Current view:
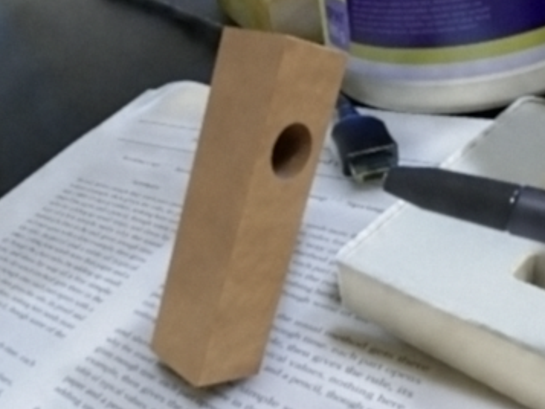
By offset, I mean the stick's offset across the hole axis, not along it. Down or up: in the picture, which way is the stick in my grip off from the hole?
up

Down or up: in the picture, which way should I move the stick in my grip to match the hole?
down

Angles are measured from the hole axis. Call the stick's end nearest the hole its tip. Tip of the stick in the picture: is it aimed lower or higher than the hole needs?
lower

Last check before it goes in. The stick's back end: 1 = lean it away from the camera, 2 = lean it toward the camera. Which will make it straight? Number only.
2

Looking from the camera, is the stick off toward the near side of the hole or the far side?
Near side

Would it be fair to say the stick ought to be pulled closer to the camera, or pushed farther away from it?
pushed

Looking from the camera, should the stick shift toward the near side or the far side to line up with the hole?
Far side
